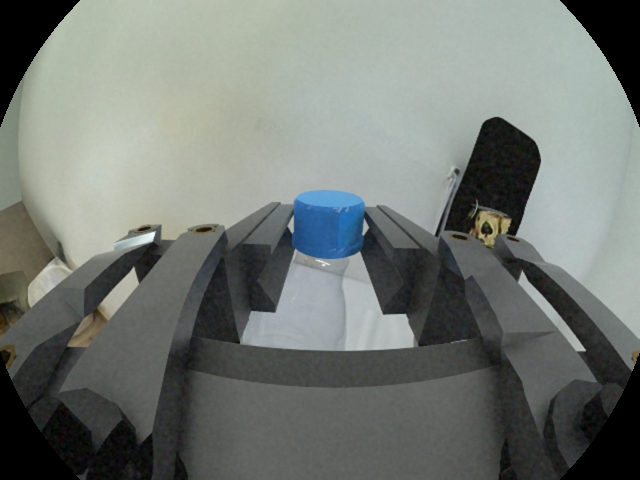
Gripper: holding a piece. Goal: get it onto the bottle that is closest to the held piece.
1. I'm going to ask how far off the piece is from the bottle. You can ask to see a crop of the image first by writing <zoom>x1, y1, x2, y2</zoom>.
<zoom>260, 160, 380, 280</zoom>
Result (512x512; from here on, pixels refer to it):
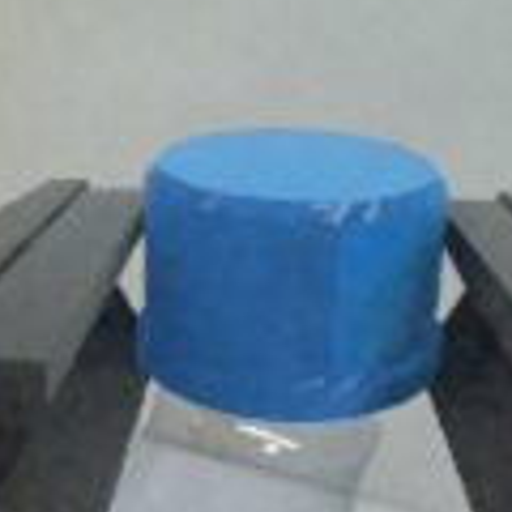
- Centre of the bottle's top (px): [274, 393]
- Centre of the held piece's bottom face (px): [288, 347]
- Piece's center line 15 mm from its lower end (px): [294, 215]
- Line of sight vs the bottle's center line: 64°
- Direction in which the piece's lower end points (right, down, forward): [-0.03, 0.90, 0.43]
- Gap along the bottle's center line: 6.1 mm
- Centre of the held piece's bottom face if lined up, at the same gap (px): [291, 345]
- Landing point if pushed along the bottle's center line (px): [272, 395]
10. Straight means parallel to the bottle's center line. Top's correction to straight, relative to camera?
3° away from the camera.
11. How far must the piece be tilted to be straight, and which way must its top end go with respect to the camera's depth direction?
3 degrees, top end away from the camera
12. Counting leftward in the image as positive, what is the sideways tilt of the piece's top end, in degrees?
15°
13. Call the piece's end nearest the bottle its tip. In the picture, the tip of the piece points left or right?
right
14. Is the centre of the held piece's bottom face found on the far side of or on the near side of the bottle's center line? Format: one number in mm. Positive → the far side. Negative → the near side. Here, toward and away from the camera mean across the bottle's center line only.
-0.6
